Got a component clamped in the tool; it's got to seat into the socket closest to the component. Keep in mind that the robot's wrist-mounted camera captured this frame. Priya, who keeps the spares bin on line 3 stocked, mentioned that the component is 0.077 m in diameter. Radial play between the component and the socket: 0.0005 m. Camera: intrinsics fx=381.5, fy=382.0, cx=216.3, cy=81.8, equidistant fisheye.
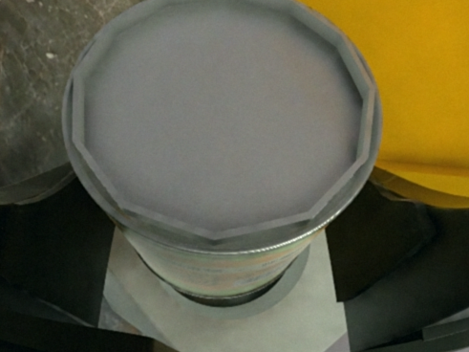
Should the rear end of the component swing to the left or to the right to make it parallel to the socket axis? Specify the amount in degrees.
6.1° right
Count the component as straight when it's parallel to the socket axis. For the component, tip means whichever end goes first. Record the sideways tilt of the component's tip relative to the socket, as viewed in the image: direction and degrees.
Right, 6.1°
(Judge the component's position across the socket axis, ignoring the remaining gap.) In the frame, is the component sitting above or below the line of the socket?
Above
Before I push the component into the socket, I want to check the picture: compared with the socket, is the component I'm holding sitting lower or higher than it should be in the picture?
higher
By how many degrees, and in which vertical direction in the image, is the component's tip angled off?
19.4° down
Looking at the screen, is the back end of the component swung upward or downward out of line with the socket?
upward
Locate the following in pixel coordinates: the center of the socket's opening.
(232, 241)
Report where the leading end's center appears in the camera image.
(218, 206)
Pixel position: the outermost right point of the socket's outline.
(310, 237)
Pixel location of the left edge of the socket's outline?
(148, 241)
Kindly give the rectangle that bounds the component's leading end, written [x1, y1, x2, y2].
[126, 127, 309, 298]
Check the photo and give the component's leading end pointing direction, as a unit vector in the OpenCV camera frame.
[-0.01, 0.61, 0.79]
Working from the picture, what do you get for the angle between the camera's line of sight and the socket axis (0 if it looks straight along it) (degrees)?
11.1
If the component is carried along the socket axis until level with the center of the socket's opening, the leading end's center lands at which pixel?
(212, 206)
